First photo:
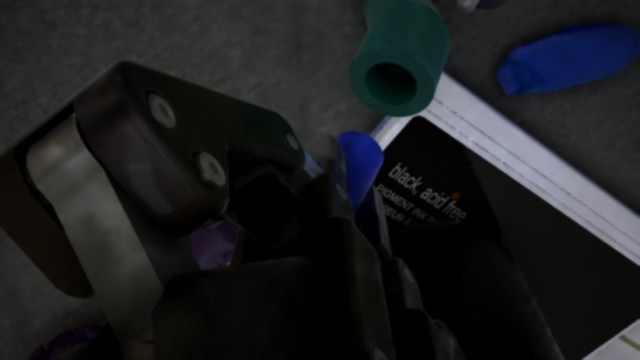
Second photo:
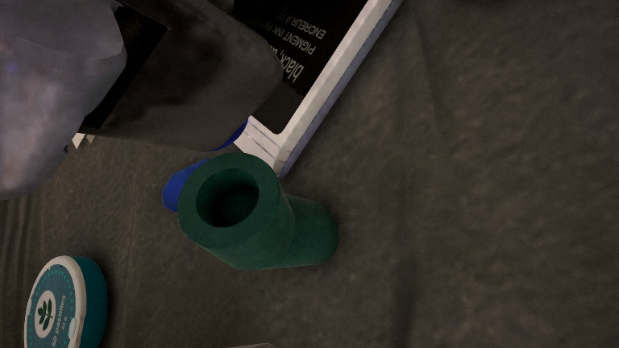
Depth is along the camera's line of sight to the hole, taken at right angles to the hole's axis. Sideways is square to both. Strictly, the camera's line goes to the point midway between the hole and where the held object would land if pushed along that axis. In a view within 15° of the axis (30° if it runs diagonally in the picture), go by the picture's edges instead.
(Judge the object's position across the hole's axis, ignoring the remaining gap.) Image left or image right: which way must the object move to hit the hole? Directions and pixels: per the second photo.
Image left
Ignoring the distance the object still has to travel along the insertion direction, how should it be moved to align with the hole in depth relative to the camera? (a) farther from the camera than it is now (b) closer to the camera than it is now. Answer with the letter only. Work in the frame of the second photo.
b
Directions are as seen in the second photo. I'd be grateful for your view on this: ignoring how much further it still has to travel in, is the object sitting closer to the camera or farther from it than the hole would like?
farther
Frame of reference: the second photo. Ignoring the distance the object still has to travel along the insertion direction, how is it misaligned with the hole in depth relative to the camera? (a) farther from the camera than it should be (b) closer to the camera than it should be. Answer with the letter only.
a
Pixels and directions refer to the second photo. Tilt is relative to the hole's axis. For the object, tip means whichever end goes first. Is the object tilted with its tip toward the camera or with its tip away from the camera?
It's tilted 6° with its tip away from the camera.
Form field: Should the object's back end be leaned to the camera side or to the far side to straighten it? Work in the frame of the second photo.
The back end should be leaned 6° to the far side.
